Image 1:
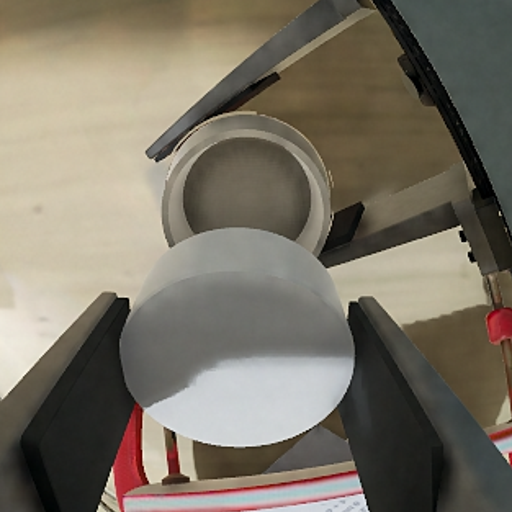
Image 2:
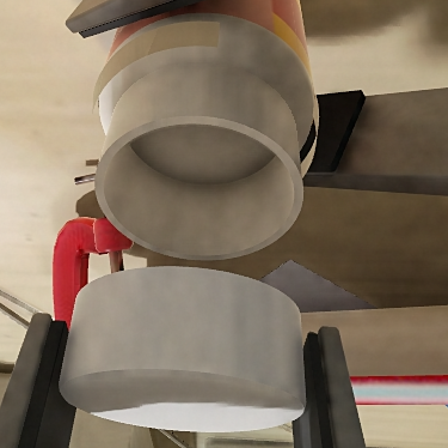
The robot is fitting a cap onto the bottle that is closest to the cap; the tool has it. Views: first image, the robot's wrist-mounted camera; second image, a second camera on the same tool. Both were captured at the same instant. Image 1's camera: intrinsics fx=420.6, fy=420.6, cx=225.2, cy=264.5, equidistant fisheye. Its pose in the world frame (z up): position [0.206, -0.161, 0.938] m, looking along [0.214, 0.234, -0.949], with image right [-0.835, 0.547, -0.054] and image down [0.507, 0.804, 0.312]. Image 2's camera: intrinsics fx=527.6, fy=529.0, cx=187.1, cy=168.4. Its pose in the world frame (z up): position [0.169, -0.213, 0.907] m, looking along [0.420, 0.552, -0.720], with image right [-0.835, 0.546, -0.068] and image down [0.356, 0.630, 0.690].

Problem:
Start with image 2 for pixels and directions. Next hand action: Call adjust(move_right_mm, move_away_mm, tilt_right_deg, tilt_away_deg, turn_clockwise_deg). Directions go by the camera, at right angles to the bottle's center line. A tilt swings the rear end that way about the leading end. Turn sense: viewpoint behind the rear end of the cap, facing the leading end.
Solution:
adjust(0.4, -24.6, 0, -9, 0)
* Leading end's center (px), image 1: (238,323)
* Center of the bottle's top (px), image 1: (245,215)
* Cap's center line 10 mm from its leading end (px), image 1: (237,347)
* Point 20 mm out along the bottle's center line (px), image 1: (245,233)
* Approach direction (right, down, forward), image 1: [0.05, -0.31, 0.95]
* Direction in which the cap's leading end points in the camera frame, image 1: [0.05, -0.46, 0.88]
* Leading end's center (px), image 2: (187,317)
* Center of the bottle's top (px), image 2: (197,198)
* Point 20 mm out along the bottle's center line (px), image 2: (192,273)
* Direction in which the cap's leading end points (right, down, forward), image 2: [0.07, -0.80, 0.60]
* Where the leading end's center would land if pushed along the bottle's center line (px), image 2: (191,264)
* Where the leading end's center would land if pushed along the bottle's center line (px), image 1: (239,300)
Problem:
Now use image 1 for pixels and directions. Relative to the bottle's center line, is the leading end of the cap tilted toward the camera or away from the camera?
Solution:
Toward
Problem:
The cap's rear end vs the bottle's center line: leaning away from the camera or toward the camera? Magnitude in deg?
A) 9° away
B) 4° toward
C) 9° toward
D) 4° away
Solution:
A
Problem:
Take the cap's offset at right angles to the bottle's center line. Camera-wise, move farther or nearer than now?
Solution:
Nearer
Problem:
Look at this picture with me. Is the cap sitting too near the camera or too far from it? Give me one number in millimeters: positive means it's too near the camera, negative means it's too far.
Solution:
-24.6 mm
